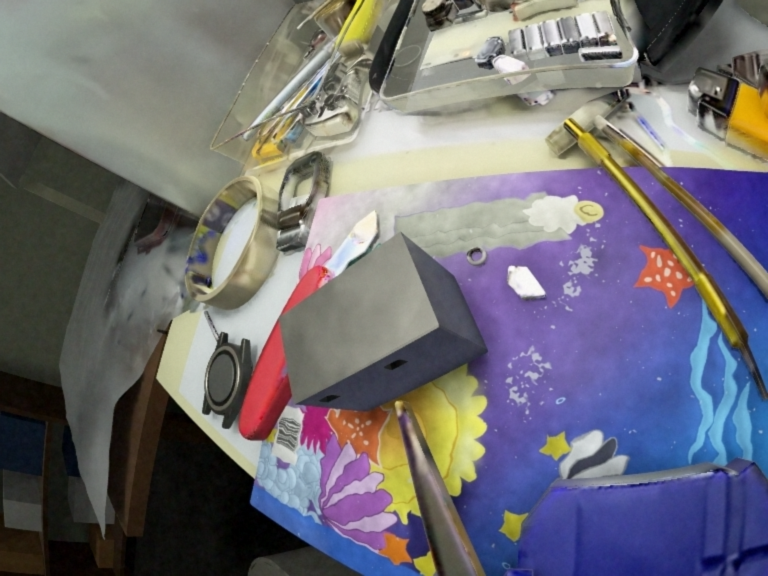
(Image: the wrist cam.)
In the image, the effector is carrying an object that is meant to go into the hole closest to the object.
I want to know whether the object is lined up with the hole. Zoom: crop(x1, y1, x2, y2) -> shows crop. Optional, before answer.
crop(270, 270, 510, 510)
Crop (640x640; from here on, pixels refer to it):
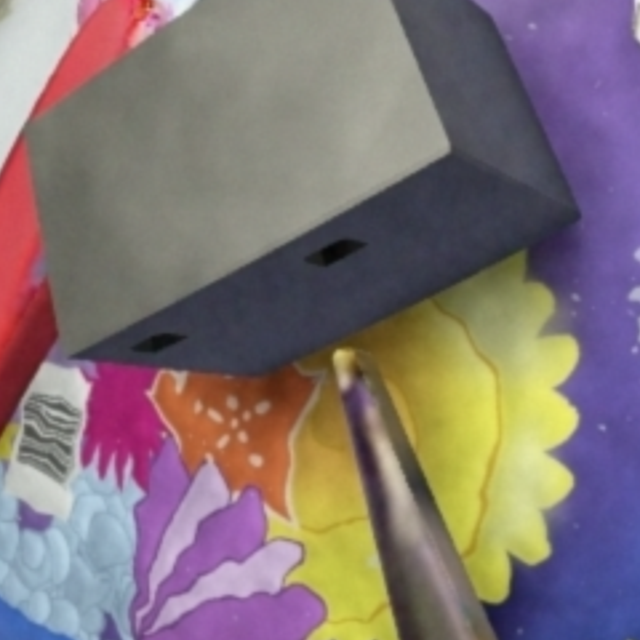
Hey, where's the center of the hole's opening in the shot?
(334, 252)
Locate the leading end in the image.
(347, 349)
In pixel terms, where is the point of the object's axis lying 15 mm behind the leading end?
(400, 500)
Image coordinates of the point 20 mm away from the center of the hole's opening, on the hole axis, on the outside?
(397, 444)
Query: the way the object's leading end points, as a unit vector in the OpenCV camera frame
[-0.27, -0.69, 0.67]
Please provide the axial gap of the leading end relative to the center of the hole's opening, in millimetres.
11.0
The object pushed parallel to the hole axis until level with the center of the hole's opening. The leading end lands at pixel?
(313, 241)
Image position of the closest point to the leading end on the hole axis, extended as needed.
(368, 355)
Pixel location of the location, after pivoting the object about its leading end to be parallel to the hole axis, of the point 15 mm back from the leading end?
(398, 507)
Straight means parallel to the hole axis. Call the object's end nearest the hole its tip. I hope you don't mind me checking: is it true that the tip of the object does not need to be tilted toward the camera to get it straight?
No
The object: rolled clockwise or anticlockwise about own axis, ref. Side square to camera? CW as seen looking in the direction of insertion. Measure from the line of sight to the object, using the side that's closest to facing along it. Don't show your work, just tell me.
Anticlockwise
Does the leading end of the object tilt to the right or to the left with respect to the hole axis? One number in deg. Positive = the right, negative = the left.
-1
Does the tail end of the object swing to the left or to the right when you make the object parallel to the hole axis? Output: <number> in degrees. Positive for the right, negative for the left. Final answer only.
-1
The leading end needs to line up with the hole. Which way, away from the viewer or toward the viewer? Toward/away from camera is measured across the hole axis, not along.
Away
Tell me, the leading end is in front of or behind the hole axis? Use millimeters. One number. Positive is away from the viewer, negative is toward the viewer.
-4.7
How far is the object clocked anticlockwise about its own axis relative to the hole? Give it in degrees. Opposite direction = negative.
+2
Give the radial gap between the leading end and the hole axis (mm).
4.9
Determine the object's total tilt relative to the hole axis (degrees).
11
